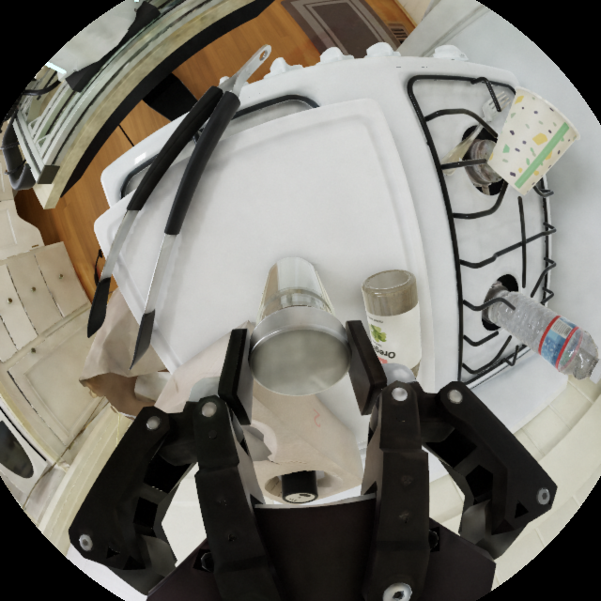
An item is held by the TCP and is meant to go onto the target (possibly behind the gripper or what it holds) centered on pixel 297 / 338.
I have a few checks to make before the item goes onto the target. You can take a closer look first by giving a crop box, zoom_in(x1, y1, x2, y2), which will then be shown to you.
zoom_in(210, 260, 390, 440)
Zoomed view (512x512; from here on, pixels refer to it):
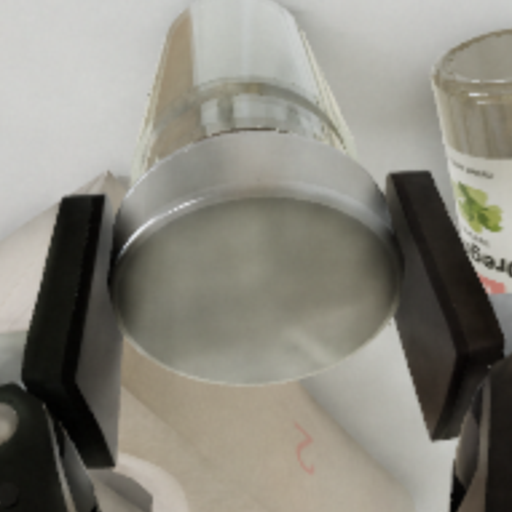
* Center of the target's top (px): (249, 223)
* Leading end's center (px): (252, 244)
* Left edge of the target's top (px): (134, 232)
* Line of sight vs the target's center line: 31.1°
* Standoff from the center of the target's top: 6.5 mm
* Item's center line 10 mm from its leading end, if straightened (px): (256, 280)
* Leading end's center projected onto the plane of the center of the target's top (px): (250, 223)
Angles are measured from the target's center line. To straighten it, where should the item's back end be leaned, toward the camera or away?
It should be leaned toward the camera.
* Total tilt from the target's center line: 10.6°
